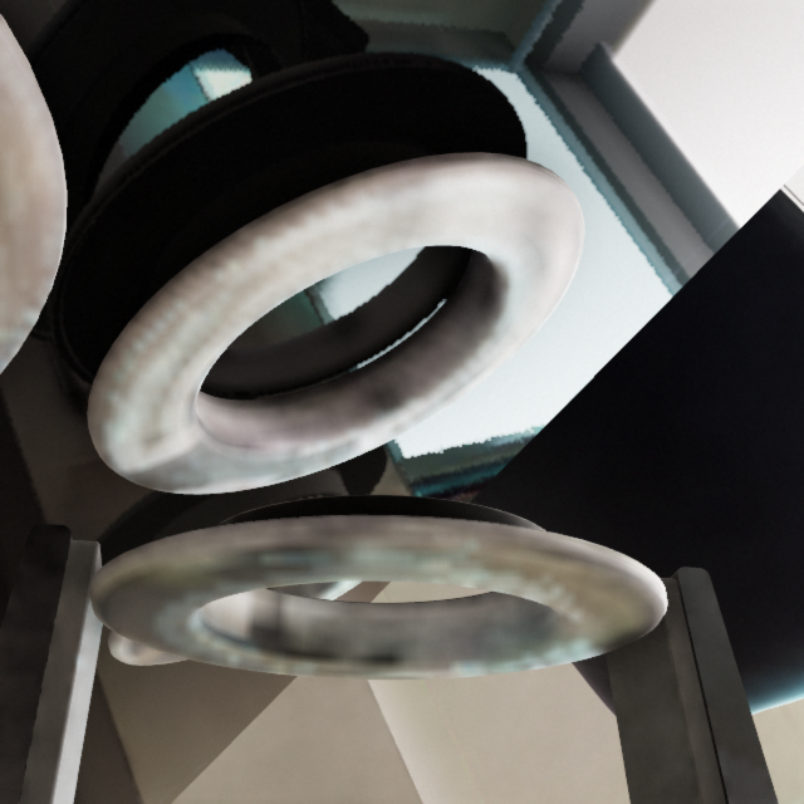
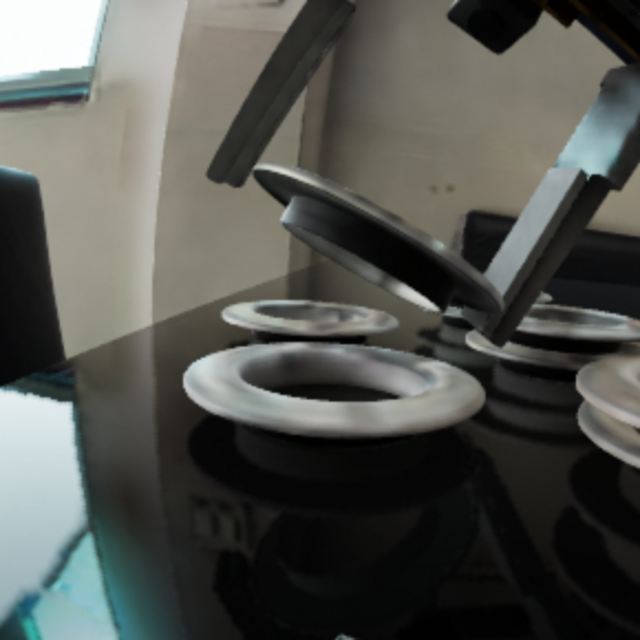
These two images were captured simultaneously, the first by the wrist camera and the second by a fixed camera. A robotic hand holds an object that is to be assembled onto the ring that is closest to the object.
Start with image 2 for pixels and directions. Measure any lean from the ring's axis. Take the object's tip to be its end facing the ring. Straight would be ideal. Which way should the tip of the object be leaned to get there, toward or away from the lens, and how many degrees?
Away from the lens, 8.7°

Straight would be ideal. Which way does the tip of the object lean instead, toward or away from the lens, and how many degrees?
Toward the lens, 8.7°

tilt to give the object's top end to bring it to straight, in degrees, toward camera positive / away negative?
+8.7°

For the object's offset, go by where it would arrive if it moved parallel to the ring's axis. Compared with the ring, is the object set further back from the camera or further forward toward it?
Further back

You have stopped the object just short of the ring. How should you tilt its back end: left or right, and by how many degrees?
Left, 24.9°

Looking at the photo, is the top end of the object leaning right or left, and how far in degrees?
Right, 24.9°

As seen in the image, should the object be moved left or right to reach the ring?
Left
